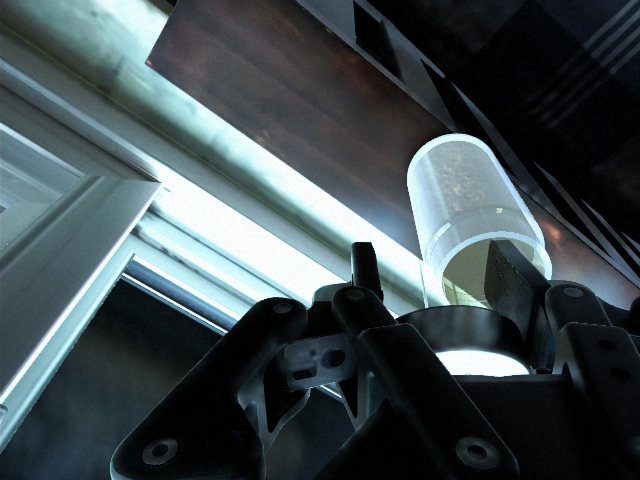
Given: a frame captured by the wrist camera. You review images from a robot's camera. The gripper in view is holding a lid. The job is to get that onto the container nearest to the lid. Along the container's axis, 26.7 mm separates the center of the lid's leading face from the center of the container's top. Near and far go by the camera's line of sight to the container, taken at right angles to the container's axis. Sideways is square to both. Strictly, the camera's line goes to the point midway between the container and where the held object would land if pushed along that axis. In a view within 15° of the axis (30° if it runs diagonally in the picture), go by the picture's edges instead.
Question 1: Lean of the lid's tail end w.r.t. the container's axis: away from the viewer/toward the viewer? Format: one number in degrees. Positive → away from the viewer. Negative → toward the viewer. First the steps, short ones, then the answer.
If it were straight, the lid would be seen about 45° from end-on
It's seen about 62° from end-on
Its tail end leans 62 - 45 = 17° away from the viewer, so its leading end points toward the viewer
Answer: 17
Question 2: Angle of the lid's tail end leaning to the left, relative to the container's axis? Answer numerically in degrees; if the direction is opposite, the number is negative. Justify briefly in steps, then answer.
Leading end at (443, 344)
10 mm back along its center line: (448, 376)
If it were straight, that would be at (449, 370)
The difference has a component of 2.6 px to the left
At about 3.55 px/mm, that's 2.6 / 3.55 = 0.7 mm
Its tail end leans asin(0.7 / 10) = 4° that way, so its leading end points to the right
Answer: 4
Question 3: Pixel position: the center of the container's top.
(492, 279)
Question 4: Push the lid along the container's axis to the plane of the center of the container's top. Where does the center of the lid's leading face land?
(431, 290)
